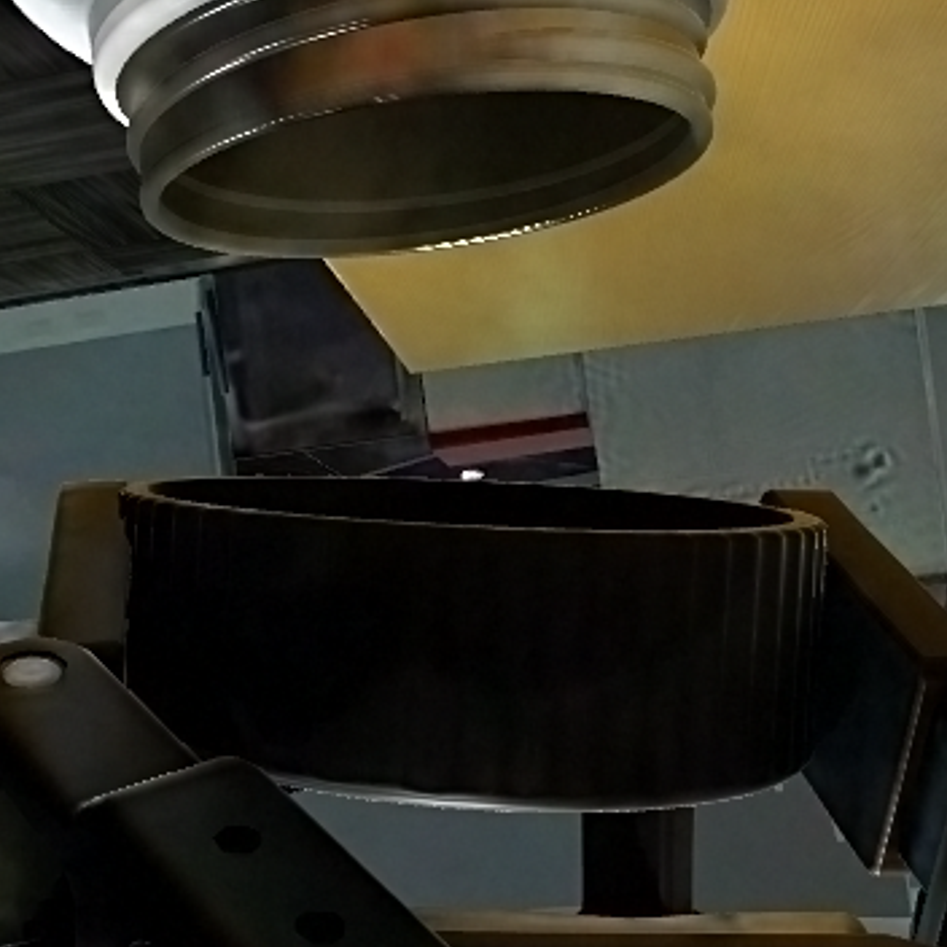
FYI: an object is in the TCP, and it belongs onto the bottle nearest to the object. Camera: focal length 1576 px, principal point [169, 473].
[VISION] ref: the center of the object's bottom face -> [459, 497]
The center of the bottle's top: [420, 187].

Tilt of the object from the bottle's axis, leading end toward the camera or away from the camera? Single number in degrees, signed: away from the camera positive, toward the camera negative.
-8
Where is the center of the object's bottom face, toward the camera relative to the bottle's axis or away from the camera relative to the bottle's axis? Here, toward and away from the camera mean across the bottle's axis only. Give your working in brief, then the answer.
Leading end at [459, 497], bottle at [420, 187]
Gap along the axis ≈ 32.5 mm
Pushed straight on, it lands at [425, 180]
Its miss has a component of 6.6 px toward the camera
Scale that way ≈ 2.61 px/mm
Offset = 6.6 / 2.61 = 2.5 mm
Final answer: toward
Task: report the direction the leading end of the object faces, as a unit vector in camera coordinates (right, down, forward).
[0.03, -1.00, -0.06]
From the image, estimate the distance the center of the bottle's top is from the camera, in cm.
16.7 cm
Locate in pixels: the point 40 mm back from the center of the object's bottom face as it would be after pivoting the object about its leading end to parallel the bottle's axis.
[504, 907]
